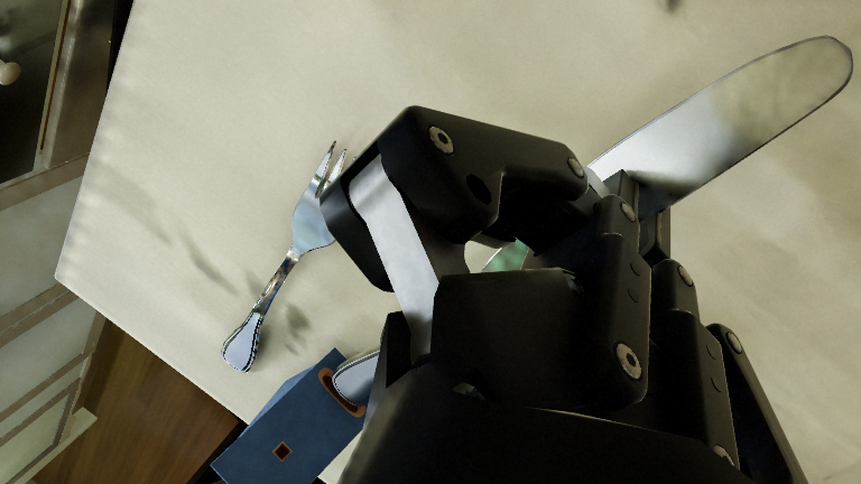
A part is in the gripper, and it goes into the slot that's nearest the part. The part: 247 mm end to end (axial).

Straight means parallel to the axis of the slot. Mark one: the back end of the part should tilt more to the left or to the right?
left
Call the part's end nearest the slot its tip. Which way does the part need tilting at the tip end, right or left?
Right
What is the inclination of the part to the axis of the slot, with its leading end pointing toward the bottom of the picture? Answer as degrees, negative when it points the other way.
+12
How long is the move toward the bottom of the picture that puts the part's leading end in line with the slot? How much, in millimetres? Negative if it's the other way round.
-0.7
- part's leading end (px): [342, 393]
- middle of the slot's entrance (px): [341, 392]
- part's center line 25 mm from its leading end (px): [365, 376]
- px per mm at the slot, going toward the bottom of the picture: 2.0
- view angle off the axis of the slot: 9°
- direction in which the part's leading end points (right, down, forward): [-0.54, 0.48, 0.69]
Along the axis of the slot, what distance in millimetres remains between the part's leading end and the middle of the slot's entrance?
Unclear when looking along the axis: about 0 to 17 mm. A side view would settle it.
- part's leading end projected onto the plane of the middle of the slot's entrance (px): [341, 393]
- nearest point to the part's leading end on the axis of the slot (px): [342, 391]
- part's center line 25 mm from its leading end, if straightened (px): [348, 387]
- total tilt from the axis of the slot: 22°
